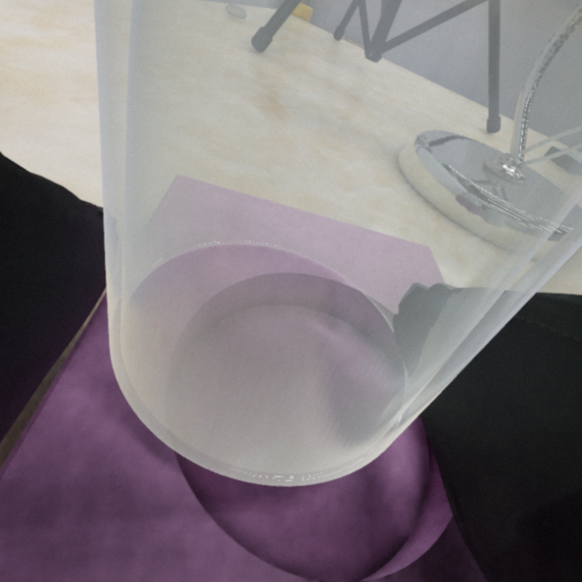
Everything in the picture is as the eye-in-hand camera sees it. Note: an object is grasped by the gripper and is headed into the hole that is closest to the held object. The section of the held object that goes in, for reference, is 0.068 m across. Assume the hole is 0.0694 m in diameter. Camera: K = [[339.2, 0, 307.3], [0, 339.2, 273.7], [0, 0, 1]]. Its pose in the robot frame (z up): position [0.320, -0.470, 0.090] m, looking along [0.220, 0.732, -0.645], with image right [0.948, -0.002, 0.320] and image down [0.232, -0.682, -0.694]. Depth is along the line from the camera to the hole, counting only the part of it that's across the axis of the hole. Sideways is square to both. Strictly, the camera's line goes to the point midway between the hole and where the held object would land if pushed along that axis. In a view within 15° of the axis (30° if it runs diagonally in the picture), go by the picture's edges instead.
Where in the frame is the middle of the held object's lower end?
(277, 326)

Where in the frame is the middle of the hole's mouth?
(327, 380)

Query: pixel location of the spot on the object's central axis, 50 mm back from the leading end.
(362, 103)

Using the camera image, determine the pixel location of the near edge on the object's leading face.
(180, 456)

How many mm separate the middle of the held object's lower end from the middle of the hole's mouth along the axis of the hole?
4.0 mm

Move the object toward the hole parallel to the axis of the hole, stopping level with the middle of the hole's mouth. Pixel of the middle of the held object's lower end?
(272, 336)

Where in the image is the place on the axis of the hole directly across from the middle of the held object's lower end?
(334, 371)

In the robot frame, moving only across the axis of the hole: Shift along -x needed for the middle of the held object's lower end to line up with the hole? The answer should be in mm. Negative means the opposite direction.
-13.8

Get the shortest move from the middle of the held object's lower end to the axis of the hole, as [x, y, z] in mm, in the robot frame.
[13.8, -9.2, 0.0]

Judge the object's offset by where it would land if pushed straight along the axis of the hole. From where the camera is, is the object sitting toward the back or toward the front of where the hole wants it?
back

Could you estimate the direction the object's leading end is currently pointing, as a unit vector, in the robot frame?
[0.01, -0.10, -1.00]

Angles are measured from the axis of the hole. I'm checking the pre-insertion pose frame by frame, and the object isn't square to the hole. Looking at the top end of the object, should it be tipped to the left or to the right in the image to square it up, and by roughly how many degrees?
To the right, about 3°

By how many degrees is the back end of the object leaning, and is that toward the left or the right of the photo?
3°, toward the left.

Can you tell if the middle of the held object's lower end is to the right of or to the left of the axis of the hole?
Left

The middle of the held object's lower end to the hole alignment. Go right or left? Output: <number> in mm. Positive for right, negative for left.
+16.4

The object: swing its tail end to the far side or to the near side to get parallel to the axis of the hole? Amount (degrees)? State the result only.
Near side, 5°

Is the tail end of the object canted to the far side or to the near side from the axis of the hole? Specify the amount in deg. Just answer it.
Far side, 5°
